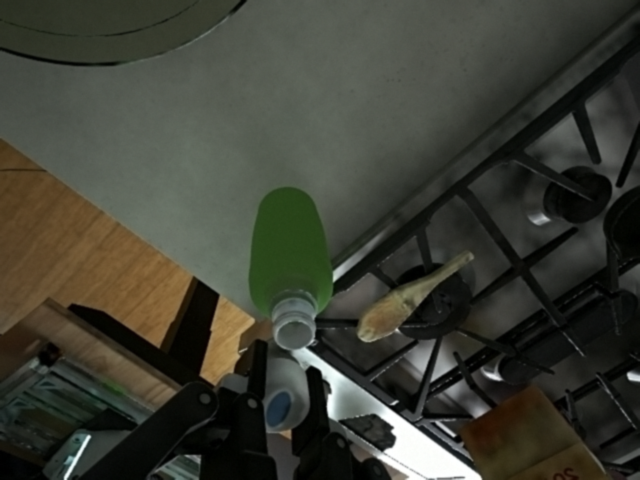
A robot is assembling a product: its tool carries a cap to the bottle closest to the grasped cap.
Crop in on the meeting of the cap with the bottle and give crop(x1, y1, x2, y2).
crop(210, 270, 390, 450)
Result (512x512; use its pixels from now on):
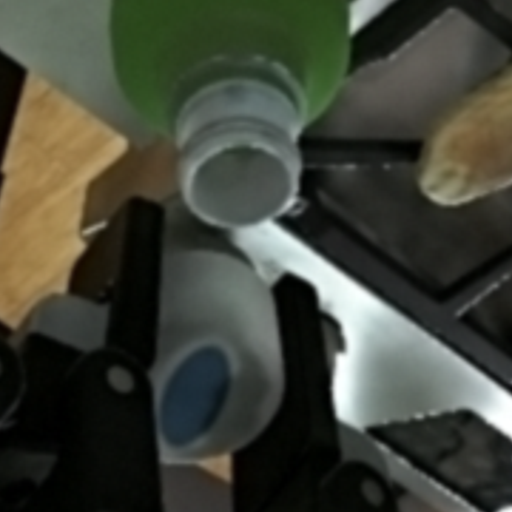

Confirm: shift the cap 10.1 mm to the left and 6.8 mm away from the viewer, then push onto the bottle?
No. That move goes the wrong way. Swing the cap's tail end 3° to the left and 8° away from the viewer, pivoting on its leading end. Shift the cap 10.1 mm to the right and 6.8 mm away from the viewer. Then slide it straight on.

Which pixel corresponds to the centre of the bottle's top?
(240, 186)

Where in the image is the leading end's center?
(191, 320)

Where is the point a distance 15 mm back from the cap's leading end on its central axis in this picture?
(193, 387)

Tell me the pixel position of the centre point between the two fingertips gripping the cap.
(198, 274)

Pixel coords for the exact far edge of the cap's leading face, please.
(193, 387)

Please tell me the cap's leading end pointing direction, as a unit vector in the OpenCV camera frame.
[-0.15, -0.32, 0.94]

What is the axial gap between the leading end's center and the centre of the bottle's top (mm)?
40.8 mm

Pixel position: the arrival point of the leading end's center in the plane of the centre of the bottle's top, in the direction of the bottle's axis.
(193, 163)

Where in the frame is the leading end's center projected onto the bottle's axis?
(248, 343)

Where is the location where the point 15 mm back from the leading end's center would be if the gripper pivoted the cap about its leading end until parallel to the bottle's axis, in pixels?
(189, 397)

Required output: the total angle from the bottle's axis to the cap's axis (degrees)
8°
